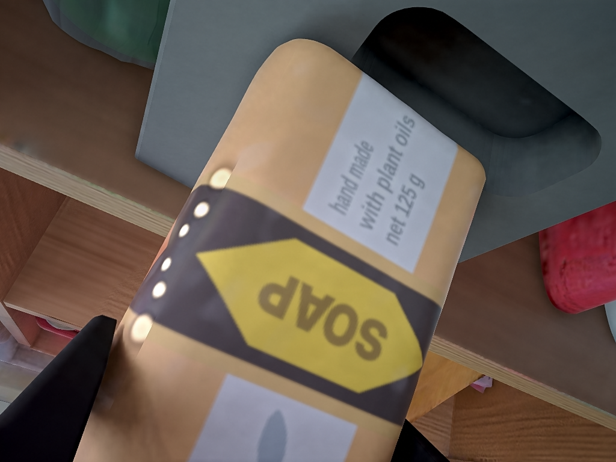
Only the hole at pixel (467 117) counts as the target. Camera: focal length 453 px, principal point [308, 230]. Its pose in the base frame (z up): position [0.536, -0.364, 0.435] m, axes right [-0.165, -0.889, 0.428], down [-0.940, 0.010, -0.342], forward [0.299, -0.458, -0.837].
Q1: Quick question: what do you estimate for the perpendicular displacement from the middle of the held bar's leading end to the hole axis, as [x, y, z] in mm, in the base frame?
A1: [-8.6, -14.6, 8.6]

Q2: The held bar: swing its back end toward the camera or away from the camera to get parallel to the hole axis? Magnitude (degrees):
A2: Toward, 14.0 deg

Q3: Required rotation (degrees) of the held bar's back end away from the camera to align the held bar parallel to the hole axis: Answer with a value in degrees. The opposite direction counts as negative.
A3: -14.0

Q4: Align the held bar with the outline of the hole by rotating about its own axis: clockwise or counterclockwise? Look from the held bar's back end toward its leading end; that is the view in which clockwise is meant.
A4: Counterclockwise

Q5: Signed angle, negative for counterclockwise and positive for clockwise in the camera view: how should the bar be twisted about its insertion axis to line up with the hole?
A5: -5.6°

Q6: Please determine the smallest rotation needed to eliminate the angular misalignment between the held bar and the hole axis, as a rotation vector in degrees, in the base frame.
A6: [8, 13, -1]

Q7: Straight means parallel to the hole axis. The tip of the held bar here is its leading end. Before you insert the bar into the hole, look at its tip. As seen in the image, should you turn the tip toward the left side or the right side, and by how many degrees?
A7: The left side, 6.1 degrees

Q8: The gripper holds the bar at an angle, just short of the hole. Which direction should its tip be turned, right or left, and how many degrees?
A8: Left, 6.1 degrees

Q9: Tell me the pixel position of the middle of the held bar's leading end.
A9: [376, 118]

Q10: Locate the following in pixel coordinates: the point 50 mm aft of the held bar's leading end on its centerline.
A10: [283, 332]

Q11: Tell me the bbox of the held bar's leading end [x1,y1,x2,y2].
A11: [261, 20, 498, 184]

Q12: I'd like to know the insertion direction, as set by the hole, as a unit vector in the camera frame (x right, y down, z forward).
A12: [0.31, -0.81, 0.49]

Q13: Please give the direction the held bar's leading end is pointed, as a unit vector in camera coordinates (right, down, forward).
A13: [0.39, -0.88, 0.25]

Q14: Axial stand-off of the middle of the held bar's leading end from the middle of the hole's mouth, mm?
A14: 6 mm

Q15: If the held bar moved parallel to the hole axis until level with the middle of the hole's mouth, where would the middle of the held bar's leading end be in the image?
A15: [383, 99]

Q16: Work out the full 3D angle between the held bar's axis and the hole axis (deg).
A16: 15.3 deg
